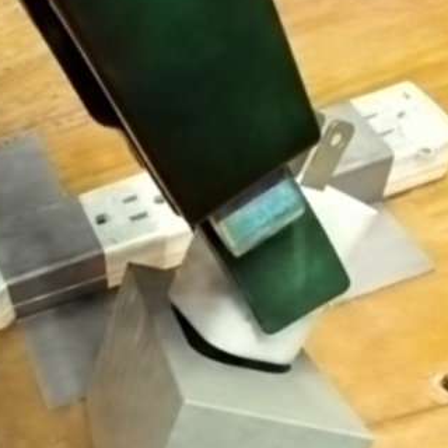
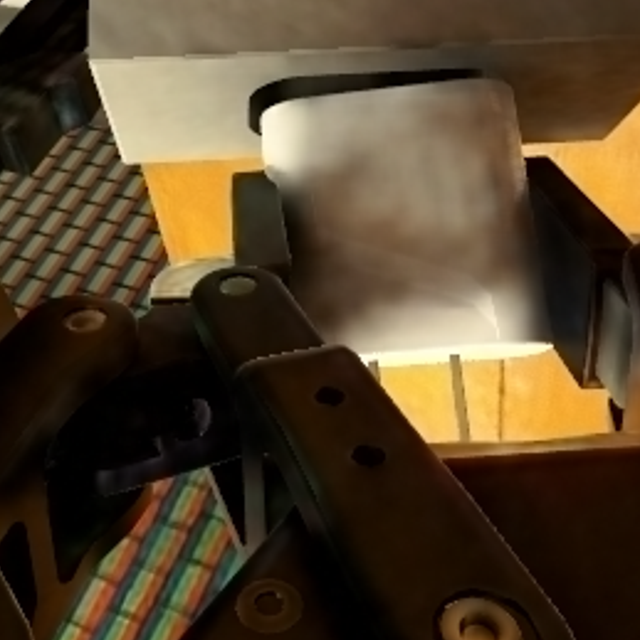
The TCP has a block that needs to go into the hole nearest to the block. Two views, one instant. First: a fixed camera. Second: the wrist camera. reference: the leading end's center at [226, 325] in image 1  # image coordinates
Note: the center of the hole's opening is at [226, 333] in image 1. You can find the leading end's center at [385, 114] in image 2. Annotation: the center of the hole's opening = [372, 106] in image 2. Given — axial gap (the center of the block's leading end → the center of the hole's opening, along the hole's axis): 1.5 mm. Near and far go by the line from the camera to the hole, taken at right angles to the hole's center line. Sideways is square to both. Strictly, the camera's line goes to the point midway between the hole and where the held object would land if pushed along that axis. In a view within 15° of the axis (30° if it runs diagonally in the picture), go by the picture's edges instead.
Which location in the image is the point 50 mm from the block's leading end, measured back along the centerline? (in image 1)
[315, 147]
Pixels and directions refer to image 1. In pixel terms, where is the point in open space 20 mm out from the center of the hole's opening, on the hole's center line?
[254, 267]
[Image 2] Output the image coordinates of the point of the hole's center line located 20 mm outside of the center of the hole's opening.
[384, 216]
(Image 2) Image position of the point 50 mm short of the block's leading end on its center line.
[419, 414]
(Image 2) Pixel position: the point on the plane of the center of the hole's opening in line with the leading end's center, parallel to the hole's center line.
[384, 106]
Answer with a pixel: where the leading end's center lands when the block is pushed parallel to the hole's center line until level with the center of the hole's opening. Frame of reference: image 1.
[224, 330]
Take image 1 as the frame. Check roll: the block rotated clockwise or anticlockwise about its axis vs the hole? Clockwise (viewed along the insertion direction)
anticlockwise
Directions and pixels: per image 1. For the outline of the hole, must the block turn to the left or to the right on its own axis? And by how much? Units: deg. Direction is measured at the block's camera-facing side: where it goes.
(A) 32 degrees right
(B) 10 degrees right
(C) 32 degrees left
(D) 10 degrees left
D
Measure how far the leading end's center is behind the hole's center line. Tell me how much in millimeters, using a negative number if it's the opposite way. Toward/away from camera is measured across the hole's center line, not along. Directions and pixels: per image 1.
1.9
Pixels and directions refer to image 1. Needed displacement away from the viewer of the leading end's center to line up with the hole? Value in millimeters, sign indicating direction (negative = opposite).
-1.9
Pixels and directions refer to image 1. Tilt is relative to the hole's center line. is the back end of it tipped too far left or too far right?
right
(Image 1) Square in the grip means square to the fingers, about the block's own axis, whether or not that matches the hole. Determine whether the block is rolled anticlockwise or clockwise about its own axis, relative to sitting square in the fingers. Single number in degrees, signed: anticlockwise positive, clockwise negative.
11
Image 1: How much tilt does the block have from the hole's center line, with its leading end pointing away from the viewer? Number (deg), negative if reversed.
-2
